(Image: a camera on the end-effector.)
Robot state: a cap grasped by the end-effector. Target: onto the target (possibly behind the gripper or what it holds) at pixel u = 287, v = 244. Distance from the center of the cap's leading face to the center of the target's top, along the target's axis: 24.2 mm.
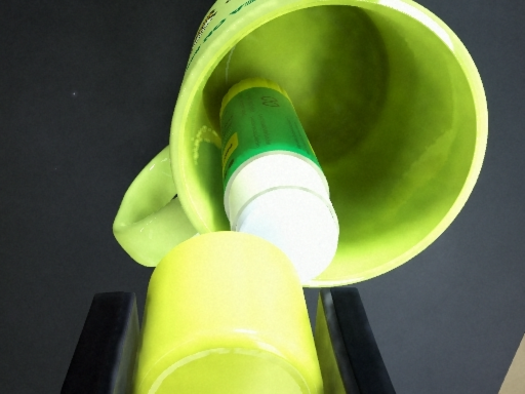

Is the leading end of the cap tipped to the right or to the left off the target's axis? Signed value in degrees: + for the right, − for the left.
0
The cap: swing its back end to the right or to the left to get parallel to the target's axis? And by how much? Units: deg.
0°
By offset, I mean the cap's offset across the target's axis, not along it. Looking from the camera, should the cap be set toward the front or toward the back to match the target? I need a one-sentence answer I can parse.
It should be set toward the back.
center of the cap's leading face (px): (225, 297)
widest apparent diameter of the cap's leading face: 154 px
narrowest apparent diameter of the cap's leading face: 127 px
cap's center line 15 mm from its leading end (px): (226, 348)
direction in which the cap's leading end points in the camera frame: [-0.07, -0.44, 0.90]
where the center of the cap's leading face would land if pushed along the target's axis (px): (223, 238)
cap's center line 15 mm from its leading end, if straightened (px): (226, 347)
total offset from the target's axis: 15.5 mm
